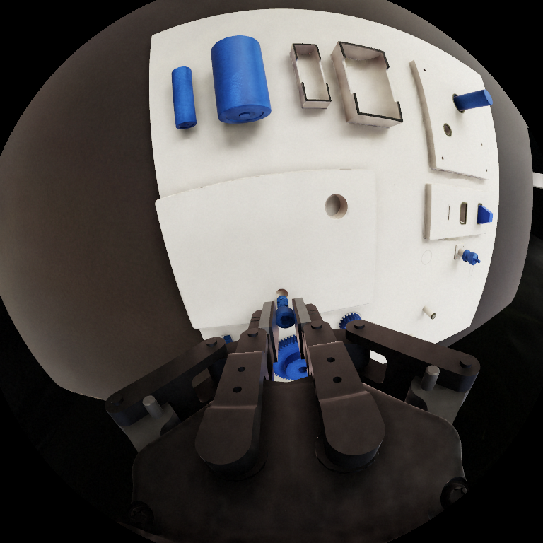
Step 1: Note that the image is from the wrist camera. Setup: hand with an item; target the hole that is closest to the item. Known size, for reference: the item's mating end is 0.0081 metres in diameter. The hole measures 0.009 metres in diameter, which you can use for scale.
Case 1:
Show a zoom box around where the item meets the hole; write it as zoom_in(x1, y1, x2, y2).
zoom_in(250, 250, 350, 350)
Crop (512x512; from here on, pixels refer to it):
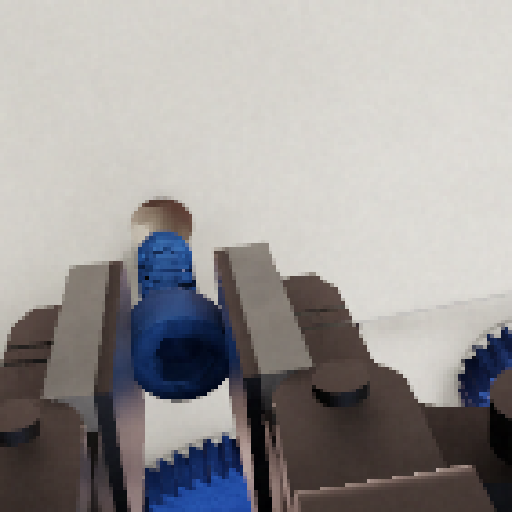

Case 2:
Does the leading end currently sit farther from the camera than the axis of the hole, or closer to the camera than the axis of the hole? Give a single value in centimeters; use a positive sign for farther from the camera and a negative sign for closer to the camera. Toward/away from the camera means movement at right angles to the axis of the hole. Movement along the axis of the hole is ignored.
0.38

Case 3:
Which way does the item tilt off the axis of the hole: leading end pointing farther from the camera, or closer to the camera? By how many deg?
farther, 4 degrees

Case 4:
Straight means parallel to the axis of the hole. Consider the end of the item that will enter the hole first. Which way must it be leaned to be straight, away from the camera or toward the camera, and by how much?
Toward the camera, 4°

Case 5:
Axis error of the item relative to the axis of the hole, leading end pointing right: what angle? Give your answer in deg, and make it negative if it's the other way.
1

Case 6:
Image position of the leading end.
(164, 255)

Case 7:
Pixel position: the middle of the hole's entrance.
(161, 227)

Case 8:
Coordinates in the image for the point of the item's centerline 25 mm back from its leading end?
(179, 349)

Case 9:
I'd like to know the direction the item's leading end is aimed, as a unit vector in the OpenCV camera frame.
[-0.03, -0.33, 0.94]

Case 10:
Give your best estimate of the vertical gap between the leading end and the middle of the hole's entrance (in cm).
0.15 cm

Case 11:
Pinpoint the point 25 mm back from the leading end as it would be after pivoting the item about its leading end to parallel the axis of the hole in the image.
(184, 359)

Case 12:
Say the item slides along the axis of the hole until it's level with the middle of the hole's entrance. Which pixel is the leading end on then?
(163, 249)
